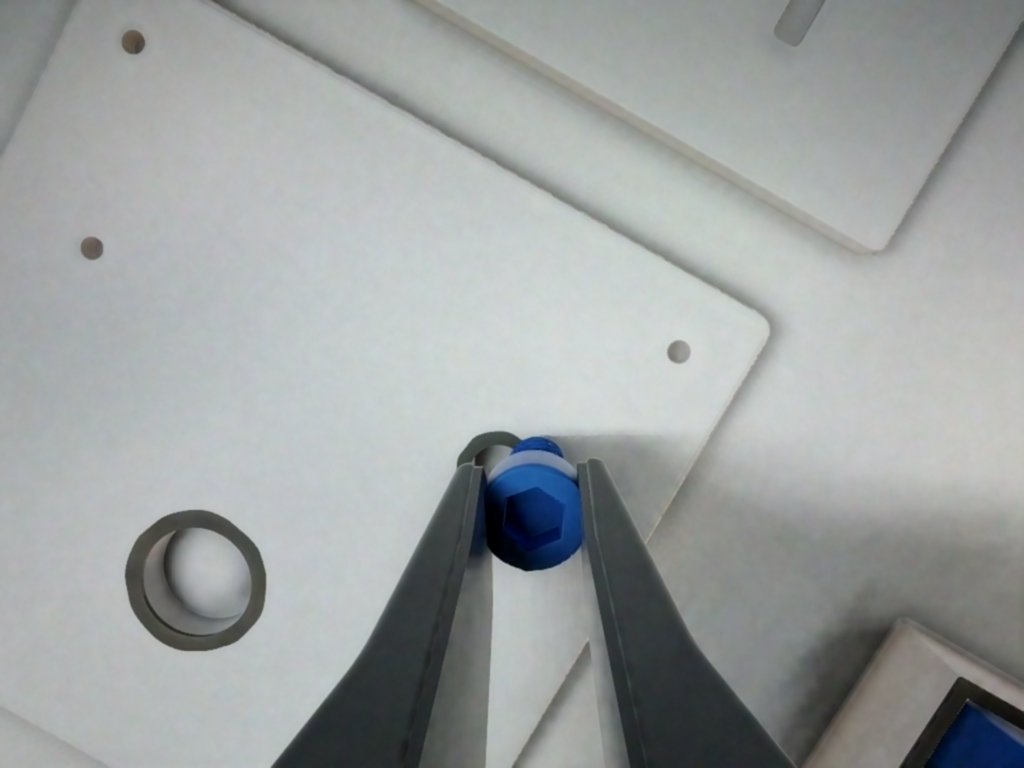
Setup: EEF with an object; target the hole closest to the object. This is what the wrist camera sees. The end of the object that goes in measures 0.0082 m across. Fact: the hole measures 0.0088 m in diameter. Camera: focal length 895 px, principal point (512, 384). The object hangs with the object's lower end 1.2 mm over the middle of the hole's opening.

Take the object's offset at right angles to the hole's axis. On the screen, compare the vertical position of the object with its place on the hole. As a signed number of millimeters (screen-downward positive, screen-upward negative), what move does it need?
+1.9 mm
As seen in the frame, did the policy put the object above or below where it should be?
Above
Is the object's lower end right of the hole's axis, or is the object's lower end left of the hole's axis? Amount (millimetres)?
5.6 mm right
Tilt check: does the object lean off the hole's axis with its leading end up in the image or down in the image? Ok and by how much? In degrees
2° up
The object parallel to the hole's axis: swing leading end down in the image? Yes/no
Yes
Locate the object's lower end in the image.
(536, 463)
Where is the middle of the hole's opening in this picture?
(498, 474)
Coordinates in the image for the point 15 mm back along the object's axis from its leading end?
(534, 489)
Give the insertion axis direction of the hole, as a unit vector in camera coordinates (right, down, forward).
[0.04, -0.10, 0.99]
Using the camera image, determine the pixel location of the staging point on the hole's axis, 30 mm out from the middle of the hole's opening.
(484, 526)
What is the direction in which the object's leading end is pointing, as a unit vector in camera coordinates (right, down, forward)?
[0.04, -0.14, 0.99]
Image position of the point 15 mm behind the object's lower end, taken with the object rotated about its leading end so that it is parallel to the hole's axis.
(534, 485)
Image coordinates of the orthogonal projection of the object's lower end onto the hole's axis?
(498, 476)
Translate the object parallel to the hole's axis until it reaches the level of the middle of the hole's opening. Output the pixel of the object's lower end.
(536, 461)
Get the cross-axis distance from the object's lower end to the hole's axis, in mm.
5.9
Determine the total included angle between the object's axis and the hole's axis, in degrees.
2
